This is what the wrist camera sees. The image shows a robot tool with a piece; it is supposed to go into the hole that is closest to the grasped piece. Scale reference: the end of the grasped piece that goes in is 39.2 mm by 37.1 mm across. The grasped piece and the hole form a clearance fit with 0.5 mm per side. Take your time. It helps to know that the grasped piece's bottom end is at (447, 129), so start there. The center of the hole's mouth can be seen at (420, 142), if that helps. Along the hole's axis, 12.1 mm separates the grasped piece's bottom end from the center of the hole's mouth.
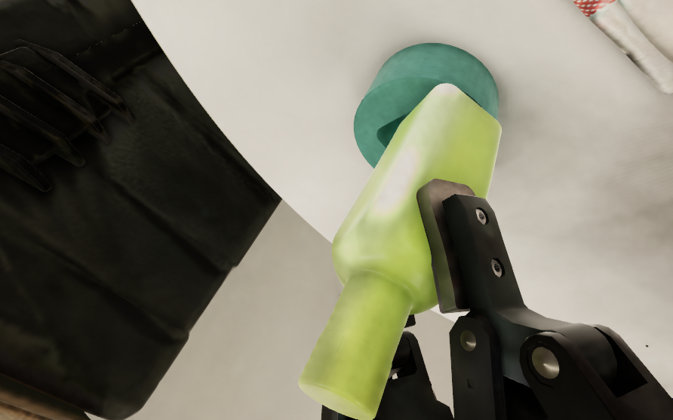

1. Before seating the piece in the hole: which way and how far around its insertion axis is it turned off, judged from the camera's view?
counterclockwise 16°
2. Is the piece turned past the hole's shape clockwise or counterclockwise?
counterclockwise
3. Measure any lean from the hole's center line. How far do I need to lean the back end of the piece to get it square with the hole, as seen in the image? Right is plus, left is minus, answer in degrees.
4°
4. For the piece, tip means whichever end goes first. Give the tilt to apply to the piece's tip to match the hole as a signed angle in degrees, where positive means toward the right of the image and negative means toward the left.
-4°
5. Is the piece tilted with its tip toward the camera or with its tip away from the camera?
It's tilted 2° with its tip away from the camera.
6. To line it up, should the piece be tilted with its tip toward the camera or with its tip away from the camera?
Tilt it 2° with its tip toward the camera.
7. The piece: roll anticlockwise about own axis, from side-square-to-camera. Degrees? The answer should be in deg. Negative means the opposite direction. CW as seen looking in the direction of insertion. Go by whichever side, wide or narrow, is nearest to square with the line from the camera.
-24
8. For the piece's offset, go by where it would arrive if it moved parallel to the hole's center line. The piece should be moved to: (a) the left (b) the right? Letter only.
a
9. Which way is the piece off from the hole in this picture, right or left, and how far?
Right, 11 mm
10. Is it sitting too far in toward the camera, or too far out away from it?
Too far in toward the camera
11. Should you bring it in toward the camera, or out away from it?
Out away from it
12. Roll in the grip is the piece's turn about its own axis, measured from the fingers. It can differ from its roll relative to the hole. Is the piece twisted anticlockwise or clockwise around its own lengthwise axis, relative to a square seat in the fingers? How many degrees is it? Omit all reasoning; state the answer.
4° anticlockwise
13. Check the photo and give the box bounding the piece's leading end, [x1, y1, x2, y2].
[394, 74, 509, 172]
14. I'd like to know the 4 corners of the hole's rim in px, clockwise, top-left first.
(371, 132), (429, 99), (471, 153), (412, 177)
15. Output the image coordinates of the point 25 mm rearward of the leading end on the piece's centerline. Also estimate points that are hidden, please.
(435, 162)
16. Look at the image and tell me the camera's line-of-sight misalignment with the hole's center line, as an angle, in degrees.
40
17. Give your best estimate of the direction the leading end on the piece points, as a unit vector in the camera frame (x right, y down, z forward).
[0.35, -0.66, 0.66]
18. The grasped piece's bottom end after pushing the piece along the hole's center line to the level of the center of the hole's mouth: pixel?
(451, 114)
